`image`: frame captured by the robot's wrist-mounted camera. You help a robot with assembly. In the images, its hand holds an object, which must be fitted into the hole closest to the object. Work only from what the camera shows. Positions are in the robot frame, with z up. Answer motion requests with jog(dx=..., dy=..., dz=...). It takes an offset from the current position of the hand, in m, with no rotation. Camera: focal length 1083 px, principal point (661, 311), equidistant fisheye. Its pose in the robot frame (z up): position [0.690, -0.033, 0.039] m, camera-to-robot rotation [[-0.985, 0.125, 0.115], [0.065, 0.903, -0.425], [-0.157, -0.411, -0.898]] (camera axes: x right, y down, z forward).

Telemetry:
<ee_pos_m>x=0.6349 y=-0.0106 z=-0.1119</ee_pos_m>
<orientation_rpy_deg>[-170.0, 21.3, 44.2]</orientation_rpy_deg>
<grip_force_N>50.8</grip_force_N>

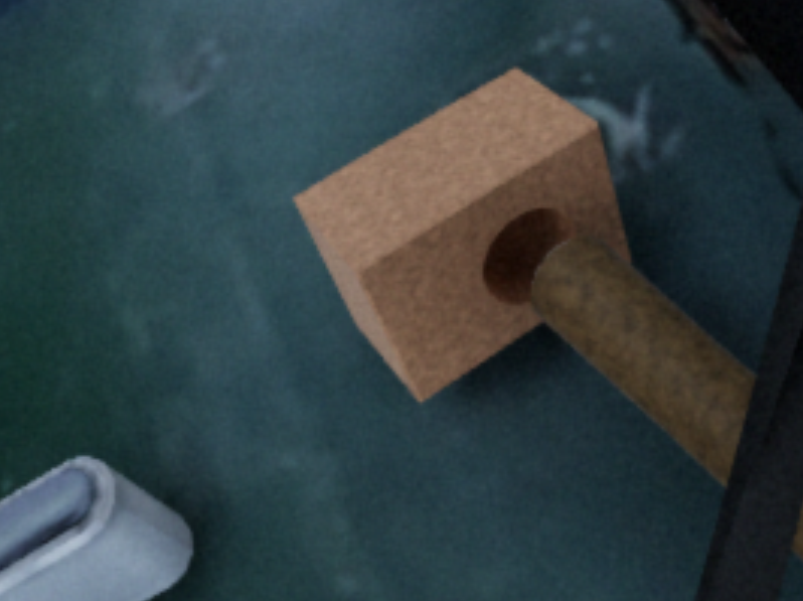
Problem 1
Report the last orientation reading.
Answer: [-170.0, 21.3, 44.2]
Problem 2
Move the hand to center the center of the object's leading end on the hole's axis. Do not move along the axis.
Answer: jog(dx=0.0017, dy=0.0013, dz=0.0001)
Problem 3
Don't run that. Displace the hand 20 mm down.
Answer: jog(dx=0.0000, dy=0.0000, dz=-0.0200)
